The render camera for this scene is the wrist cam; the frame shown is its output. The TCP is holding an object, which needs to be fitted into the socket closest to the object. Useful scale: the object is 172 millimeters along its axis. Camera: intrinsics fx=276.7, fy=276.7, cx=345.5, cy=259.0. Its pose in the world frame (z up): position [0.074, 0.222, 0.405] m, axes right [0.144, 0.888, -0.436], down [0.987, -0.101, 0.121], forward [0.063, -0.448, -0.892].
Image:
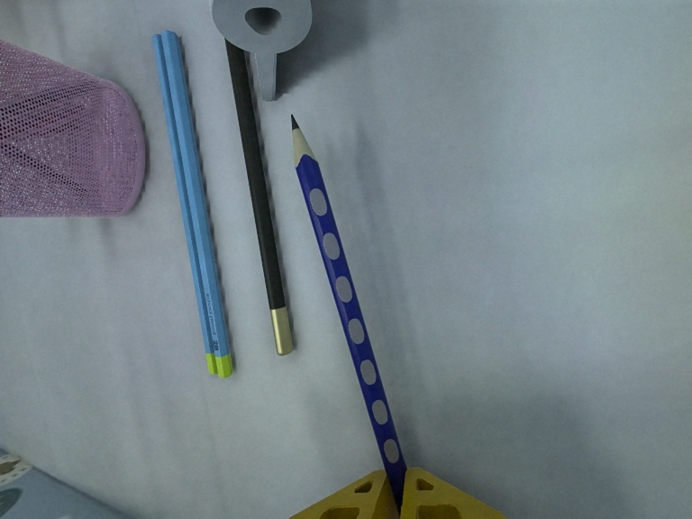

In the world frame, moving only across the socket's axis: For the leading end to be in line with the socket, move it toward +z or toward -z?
+z

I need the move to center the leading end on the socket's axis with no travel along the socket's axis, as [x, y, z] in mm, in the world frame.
[0.0, 1.3, 8.5]

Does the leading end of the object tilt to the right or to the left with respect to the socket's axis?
left

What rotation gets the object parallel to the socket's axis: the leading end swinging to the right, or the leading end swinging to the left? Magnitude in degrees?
7.9° right

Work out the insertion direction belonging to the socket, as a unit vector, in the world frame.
[-1.00, 0.00, 0.00]

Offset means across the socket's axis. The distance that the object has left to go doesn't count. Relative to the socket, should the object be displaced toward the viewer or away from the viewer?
Toward the viewer

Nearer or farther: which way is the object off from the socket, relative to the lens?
Farther

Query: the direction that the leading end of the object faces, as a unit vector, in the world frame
[-0.99, -0.12, 0.07]
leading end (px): [291, 114]
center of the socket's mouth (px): [264, 21]
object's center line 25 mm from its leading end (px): [315, 194]
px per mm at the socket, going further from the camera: 3.1
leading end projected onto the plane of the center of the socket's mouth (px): [280, 41]
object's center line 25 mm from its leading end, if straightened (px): [304, 197]
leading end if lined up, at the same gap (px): [276, 102]
